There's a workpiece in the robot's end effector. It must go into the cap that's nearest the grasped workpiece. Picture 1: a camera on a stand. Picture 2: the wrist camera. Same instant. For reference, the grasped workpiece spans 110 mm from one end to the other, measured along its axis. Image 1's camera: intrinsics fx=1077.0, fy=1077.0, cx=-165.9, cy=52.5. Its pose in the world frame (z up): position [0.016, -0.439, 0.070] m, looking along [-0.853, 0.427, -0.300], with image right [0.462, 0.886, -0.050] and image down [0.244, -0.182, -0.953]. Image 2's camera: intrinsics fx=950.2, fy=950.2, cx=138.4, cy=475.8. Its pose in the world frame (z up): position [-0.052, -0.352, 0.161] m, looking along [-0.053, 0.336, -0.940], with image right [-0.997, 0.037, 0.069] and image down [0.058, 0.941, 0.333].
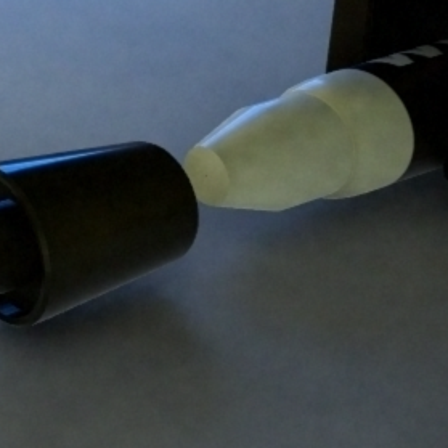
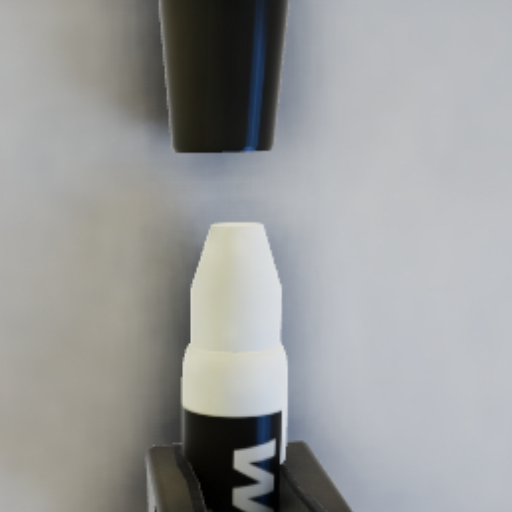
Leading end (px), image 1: (205, 176)
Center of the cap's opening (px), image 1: (152, 201)
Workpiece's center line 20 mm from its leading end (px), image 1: (315, 142)
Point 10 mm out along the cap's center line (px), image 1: (212, 183)
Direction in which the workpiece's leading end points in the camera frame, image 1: [-0.89, 0.19, -0.41]
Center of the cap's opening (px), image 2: (222, 148)
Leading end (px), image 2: (236, 224)
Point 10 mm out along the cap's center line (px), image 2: (222, 217)
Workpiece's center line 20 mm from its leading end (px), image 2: (234, 351)
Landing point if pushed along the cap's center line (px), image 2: (238, 148)
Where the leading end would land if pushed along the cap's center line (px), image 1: (139, 194)
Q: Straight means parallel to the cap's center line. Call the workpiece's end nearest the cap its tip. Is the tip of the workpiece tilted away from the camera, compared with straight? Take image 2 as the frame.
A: Yes
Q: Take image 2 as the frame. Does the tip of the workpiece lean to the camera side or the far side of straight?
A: It leans to the far side, by 2°.
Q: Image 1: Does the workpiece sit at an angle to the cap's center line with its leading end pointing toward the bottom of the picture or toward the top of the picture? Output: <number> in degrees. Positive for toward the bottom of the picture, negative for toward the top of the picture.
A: 1
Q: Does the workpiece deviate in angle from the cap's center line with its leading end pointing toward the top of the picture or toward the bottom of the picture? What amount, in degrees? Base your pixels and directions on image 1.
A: 1 deg down
